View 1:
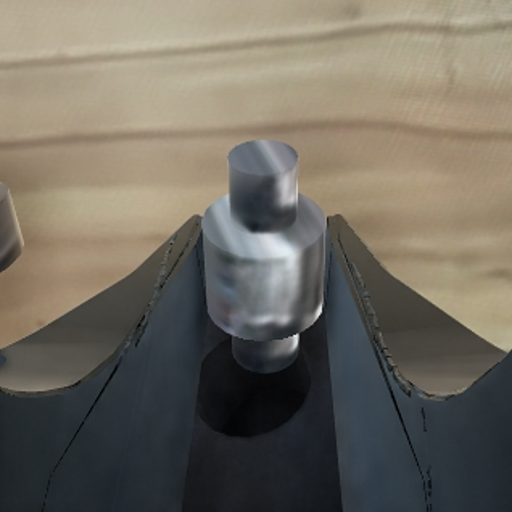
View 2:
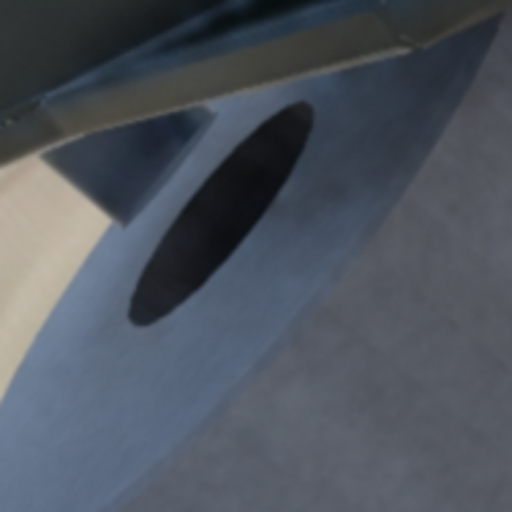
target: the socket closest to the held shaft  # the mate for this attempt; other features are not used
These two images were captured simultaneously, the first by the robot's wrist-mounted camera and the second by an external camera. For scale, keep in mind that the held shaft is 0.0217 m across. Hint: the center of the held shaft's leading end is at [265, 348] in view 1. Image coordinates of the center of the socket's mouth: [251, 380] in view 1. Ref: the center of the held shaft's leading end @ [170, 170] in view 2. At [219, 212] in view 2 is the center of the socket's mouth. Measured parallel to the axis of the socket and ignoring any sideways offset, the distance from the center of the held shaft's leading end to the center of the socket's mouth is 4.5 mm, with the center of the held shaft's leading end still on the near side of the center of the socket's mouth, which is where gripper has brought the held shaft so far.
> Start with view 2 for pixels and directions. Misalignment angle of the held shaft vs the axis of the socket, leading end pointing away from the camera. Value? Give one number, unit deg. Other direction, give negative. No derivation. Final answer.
-16

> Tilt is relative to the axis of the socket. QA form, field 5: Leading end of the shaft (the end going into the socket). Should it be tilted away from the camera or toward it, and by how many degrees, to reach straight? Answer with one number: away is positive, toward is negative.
16°

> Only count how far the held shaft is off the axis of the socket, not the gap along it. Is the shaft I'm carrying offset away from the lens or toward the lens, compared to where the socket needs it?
It's offset away from the lens.

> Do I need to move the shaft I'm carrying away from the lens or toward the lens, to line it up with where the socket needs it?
I need to move it toward the lens.

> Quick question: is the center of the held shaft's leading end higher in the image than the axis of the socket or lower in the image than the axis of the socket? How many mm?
Higher, 0.1 mm

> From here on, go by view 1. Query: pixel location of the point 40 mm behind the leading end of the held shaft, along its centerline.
[263, 172]

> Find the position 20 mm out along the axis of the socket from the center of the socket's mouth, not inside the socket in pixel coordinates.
[227, 316]

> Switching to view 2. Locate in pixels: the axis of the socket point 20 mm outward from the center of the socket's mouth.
[32, 61]

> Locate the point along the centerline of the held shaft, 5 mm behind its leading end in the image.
[125, 133]

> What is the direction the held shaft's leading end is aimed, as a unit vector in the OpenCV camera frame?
[0.77, 0.64, 0.00]

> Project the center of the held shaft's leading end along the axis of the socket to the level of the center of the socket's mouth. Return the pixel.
[209, 202]

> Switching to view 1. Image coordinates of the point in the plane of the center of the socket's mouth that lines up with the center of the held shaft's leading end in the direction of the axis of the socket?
[270, 362]
